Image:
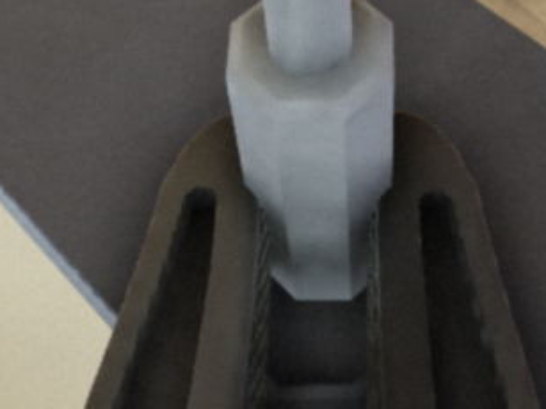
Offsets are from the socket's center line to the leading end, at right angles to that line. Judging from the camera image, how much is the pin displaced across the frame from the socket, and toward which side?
2.4 mm toward the right

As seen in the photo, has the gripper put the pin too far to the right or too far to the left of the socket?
It has put it too far to the right.

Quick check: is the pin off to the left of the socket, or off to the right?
It's off to the right.

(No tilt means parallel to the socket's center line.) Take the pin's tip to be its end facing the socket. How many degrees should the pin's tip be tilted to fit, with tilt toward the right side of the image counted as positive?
6°

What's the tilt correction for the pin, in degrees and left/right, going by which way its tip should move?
6° right

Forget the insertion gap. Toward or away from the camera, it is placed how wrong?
Too far away from the camera

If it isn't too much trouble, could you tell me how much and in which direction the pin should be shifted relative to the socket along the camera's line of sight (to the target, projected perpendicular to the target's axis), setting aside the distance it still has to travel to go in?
2.3 mm toward the camera

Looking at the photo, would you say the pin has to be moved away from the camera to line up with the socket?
No
